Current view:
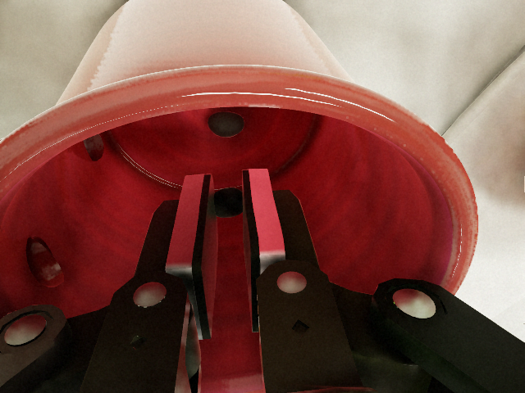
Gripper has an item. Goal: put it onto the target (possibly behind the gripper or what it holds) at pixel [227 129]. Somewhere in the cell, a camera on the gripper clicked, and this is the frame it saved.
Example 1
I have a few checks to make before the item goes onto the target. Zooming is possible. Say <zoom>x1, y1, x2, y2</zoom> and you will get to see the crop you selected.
<zoom>160, 90, 310, 240</zoom>
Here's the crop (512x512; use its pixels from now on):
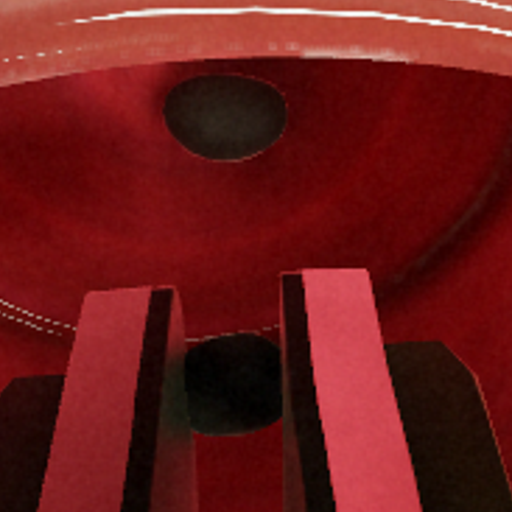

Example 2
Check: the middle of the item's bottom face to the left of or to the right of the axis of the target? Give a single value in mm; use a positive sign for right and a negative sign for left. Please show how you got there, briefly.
Leading end at (232, 368), target at (230, 135)
Gap along the axis ≈ 32.3 mm
Pushed straight on, it lands at (207, 157)
Its miss has a component of 25.8 px left
Scale that way ≈ 10.15 px/mm
Offset = 25.8 / 10.15 = 2.5 mm
Answer: -2.5

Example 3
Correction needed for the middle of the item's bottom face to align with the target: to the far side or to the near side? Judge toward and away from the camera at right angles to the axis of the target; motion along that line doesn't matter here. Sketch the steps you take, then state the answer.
Leading end at (232, 368), target at (230, 135)
Gap along the axis ≈ 32.3 mm
Pushed straight on, it lands at (207, 157)
Its miss has a component of 18.8 px to the far side
Scale that way ≈ 8.78 px/mm
Offset = 18.8 / 8.78 = 2.1 mm
Answer: near side

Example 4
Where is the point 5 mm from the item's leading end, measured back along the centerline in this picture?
(236, 411)

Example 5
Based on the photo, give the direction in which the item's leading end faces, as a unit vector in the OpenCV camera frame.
[-0.14, -0.67, 0.73]

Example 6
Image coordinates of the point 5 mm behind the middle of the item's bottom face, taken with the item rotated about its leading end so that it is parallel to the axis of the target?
(237, 409)
